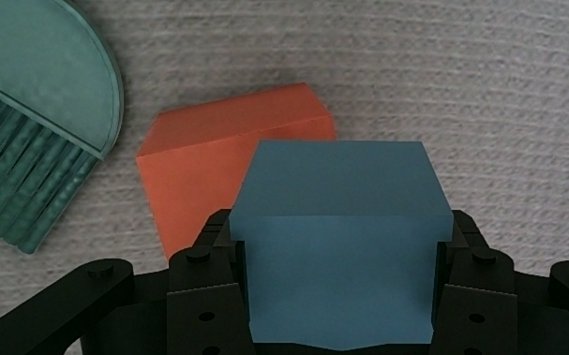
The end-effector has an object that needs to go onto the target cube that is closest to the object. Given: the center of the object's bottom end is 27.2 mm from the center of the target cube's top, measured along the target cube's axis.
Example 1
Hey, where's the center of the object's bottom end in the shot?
(340, 213)
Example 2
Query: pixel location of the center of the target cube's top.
(256, 224)
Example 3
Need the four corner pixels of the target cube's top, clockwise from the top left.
(133, 157), (333, 114), (362, 281), (186, 325)
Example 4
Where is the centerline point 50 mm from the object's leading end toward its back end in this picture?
(340, 307)
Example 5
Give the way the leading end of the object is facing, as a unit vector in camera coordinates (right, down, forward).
[0.01, -0.38, 0.93]
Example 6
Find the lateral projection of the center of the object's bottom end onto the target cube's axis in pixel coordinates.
(261, 257)
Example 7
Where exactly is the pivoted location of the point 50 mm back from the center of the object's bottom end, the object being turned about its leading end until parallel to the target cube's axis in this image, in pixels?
(381, 293)
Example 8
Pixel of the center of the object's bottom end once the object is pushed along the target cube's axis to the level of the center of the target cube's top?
(325, 185)
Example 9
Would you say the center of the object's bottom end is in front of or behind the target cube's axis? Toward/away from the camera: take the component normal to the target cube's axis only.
in front
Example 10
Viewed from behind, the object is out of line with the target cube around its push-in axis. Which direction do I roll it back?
Counterclockwise
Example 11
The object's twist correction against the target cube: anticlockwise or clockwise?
The twist correction is anticlockwise.
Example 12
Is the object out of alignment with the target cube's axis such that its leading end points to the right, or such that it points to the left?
right
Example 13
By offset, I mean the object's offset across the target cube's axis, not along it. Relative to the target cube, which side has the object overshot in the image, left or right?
Right
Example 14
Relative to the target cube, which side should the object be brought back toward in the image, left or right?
Left
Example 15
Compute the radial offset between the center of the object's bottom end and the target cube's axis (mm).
29.1 mm
